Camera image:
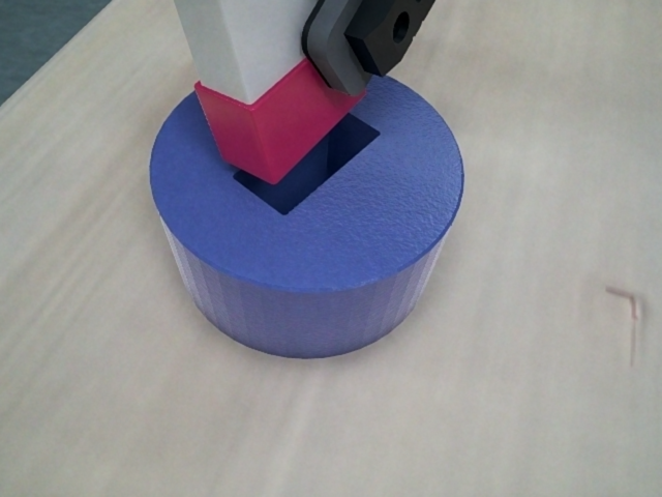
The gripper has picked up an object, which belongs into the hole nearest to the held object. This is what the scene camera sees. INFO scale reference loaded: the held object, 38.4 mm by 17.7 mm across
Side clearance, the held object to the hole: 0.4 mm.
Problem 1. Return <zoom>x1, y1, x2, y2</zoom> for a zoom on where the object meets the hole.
<zoom>120, 0, 490, 370</zoom>
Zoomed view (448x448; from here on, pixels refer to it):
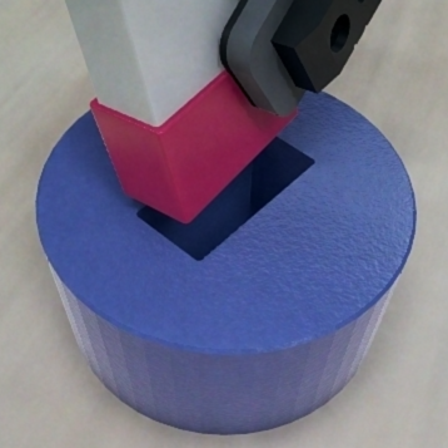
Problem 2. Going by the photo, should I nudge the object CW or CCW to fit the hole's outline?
Nudge it 4° CW.
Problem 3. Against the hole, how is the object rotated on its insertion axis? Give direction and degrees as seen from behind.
Anticlockwise 4°
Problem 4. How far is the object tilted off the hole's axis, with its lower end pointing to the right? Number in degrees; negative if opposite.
10
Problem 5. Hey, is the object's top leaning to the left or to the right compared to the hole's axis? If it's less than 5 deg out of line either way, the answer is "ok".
left
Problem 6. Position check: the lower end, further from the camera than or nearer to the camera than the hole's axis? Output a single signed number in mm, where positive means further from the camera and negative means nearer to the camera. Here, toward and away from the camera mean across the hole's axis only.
2.6
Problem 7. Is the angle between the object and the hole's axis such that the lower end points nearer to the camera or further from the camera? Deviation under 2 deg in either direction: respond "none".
nearer
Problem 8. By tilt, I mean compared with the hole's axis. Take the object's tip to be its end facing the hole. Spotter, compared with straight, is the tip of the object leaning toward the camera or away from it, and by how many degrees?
Toward the camera, 3°
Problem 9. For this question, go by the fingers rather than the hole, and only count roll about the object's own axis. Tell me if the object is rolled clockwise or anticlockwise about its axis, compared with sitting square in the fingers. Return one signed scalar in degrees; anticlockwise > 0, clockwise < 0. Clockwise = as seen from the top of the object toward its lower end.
0
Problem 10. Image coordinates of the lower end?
(214, 152)
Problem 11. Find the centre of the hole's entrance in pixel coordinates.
(229, 186)
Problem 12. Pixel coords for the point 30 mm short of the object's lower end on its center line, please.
(183, 17)
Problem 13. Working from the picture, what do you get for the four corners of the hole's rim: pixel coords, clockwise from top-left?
(134, 214), (255, 122), (316, 161), (198, 262)
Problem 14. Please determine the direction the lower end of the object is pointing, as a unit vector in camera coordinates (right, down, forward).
[0.12, 0.59, 0.80]
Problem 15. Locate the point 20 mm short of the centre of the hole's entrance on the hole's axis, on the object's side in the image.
(231, 114)
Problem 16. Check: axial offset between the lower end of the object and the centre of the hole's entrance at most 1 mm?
no
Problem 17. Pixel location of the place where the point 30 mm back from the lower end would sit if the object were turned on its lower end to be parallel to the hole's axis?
(214, 21)
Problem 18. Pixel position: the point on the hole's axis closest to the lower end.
(230, 161)
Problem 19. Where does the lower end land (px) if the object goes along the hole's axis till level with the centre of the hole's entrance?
(213, 177)
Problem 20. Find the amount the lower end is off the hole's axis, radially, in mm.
4.3 mm
